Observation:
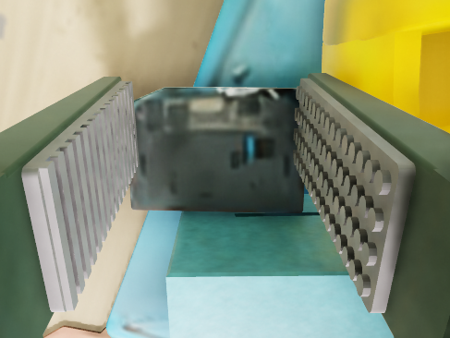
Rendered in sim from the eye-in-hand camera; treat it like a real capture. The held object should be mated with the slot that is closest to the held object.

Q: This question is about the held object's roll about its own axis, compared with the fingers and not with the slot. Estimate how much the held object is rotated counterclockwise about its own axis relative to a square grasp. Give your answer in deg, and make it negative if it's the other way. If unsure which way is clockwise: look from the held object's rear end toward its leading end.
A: -7
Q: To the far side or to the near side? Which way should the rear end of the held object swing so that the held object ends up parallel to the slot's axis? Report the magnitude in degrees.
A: 6° to the near side
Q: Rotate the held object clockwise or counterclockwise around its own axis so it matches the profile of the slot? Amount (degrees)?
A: 6° counterclockwise
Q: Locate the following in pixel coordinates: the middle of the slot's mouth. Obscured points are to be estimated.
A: (325, 213)
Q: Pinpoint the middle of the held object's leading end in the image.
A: (214, 211)
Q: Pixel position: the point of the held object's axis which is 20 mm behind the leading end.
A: (213, 138)
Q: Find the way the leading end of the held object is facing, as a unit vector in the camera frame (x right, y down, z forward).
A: [0.02, 0.96, 0.29]
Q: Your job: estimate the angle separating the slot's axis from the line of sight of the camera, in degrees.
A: 71
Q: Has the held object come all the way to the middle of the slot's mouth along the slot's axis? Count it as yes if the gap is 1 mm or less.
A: yes
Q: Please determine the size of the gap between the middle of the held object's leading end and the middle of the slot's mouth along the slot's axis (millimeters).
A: 0.5
